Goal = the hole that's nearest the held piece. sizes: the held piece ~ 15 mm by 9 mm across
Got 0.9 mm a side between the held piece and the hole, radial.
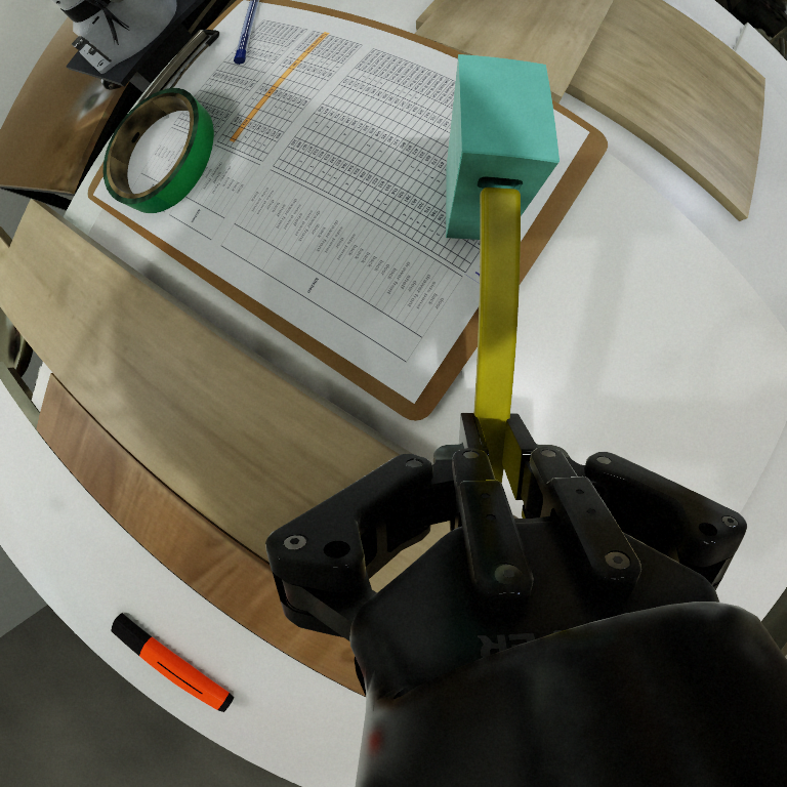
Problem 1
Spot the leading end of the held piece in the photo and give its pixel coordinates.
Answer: (500, 188)
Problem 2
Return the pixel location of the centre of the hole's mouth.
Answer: (499, 183)
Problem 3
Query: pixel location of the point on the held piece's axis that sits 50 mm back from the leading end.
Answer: (498, 315)
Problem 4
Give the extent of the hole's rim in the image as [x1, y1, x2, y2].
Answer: [476, 176, 524, 191]
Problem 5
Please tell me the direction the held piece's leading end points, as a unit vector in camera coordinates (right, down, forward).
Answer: [-0.01, -0.94, -0.34]
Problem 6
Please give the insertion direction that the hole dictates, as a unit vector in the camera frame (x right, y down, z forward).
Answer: [0.03, -0.99, -0.10]
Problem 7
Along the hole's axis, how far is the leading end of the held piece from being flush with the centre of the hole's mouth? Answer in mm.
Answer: 1.2 mm
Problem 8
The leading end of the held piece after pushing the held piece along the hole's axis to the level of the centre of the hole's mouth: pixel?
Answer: (499, 186)
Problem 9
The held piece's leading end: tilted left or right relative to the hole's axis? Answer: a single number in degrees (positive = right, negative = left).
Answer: 1
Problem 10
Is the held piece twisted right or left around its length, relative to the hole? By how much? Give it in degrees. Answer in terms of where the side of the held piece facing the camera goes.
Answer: 0 degrees
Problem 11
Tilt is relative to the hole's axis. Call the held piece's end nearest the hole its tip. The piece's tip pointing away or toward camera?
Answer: toward
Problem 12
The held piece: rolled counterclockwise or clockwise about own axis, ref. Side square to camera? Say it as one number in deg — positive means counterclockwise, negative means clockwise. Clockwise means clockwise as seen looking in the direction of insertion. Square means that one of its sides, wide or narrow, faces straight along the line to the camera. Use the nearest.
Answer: -10
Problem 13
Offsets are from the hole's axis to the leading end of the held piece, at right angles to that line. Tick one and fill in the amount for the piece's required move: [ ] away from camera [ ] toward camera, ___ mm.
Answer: Toward camera, 2.2 mm
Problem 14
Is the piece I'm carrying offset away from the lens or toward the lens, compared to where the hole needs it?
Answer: It's offset away from the lens.
